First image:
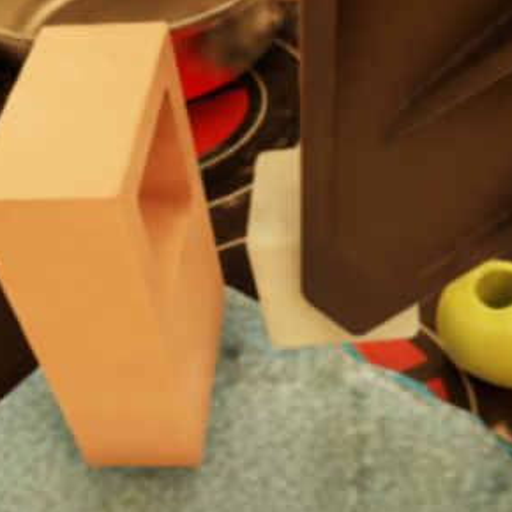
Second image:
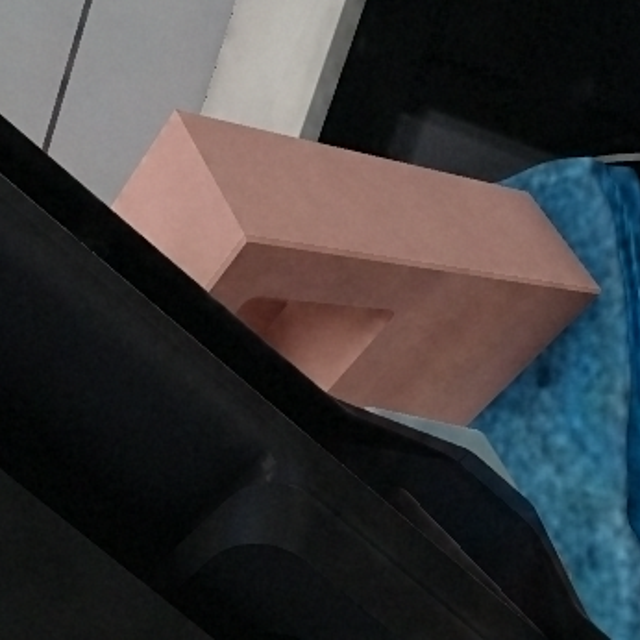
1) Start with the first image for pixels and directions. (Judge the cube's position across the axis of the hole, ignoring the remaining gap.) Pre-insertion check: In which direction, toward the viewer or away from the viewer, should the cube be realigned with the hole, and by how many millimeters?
Toward the viewer, 5.6 mm

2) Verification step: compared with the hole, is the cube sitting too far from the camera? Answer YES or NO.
YES

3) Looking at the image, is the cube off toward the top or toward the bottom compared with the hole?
It's off toward the bottom of the image.

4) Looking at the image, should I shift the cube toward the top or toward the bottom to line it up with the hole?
Shift it toward the top of the image.

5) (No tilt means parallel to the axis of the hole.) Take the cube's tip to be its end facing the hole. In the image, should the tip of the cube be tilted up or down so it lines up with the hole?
up
